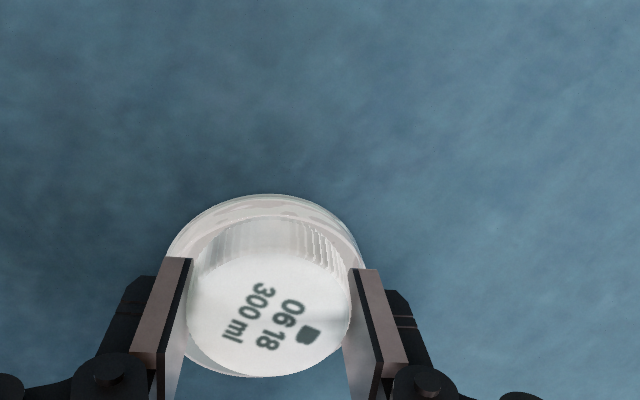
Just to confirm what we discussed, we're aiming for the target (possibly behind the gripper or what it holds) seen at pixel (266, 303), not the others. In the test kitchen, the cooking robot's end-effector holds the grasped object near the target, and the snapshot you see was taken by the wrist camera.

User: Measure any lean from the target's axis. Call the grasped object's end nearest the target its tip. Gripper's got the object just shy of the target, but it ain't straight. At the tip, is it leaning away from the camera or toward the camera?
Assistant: Away
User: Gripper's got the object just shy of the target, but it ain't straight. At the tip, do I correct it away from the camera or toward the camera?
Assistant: Toward
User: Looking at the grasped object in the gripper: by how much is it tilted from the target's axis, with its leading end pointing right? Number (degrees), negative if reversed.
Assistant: 5
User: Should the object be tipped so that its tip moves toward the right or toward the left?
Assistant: Its tip should move toward the left.
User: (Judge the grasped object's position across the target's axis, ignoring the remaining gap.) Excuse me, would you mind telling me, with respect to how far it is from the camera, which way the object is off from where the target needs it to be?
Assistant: Too near the camera
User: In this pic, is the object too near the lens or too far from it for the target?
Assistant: Too near
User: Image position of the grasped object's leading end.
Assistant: [270, 276]
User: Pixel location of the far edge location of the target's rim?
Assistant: [275, 374]
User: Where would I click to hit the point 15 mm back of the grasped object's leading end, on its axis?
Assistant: [269, 314]
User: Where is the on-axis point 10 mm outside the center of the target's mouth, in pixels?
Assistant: [269, 328]
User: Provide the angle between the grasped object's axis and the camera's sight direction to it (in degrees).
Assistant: 37°
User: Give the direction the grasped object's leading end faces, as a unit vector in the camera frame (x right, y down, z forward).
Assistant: [-0.07, -0.49, 0.87]
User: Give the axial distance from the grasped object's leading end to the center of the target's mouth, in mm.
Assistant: 2.4 mm
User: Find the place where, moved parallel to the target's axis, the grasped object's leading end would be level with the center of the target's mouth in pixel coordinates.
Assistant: [269, 271]
